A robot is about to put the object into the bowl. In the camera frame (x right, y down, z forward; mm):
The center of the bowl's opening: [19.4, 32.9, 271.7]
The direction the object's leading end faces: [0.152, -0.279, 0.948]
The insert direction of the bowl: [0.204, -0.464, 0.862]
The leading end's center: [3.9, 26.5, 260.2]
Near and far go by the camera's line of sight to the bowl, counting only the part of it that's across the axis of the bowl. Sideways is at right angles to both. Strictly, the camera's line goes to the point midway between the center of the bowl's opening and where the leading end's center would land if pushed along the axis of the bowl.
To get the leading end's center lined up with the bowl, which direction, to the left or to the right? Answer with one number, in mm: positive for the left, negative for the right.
-16
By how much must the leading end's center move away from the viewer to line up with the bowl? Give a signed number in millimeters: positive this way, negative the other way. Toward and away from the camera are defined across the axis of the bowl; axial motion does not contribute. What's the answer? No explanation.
8
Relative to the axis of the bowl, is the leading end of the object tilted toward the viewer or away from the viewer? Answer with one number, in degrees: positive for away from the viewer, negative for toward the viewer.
12.1
